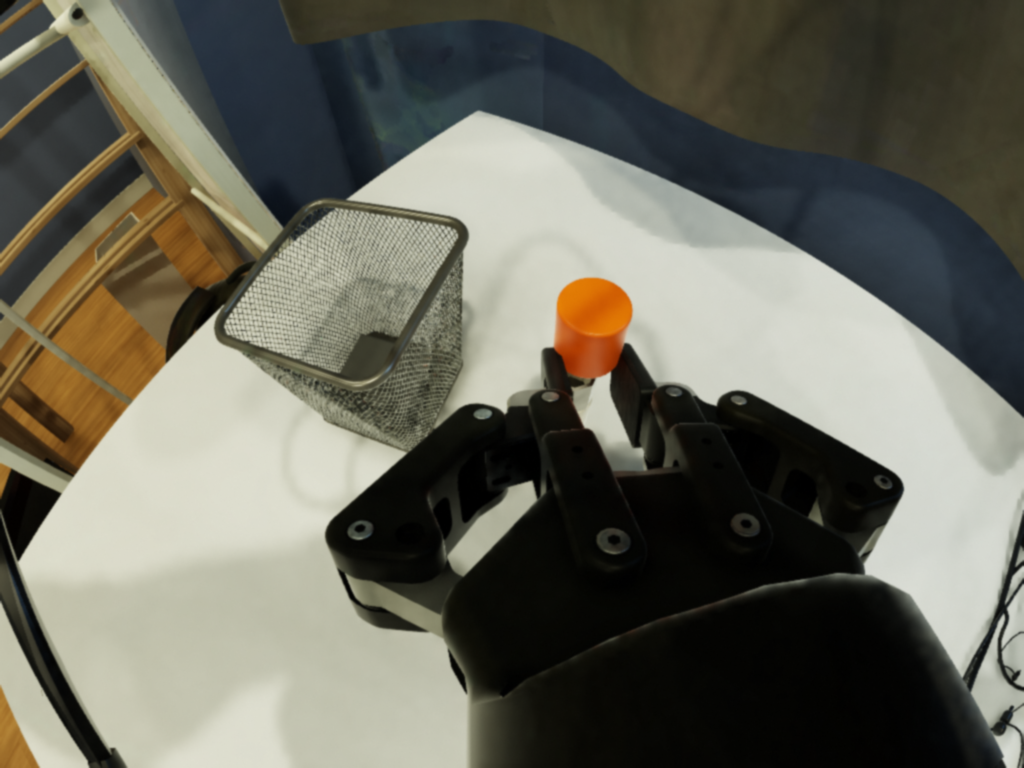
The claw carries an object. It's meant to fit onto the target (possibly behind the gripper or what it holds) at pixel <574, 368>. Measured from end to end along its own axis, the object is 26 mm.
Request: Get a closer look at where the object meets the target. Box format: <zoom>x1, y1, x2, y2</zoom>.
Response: <zoom>480, 280, 610, 410</zoom>
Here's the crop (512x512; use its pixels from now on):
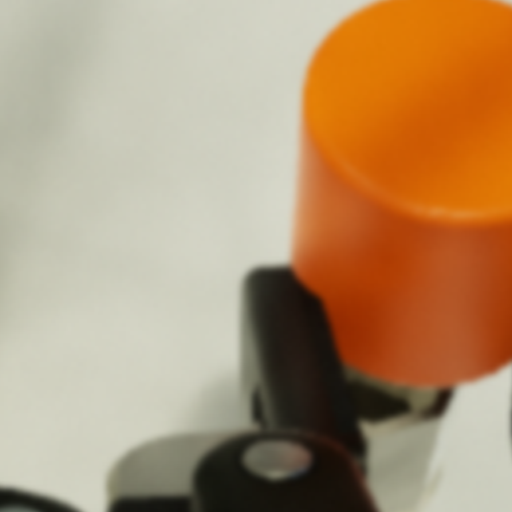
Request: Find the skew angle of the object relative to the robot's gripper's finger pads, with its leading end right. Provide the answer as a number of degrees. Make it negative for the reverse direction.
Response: 1
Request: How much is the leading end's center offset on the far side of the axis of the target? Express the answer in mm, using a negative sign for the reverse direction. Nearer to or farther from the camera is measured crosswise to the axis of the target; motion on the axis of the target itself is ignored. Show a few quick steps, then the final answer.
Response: Leading end at (421, 278), target at (373, 349)
Gap along the axis ≈ 12.4 mm
Pushed straight on, it lands at (407, 346)
Its miss has a component of 9.5 px to the far side
Scale that way ≈ 8.83 px/mm
Offset = 9.5 / 8.83 = 1.1 mm
=> 1.1
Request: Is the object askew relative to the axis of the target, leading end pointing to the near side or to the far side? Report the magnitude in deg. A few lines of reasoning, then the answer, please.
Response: If it were straight, the object would be seen about 33° from end-on
It's seen about 34° from end-on
Its tail end leans 34 - 33 = 1° to the far side, so its leading end points to the near side
=> near side, 1°
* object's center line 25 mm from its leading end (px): (452, 107)
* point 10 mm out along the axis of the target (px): (382, 295)
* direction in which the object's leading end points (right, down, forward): [0.03, 0.49, 0.87]
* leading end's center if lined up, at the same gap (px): (384, 281)
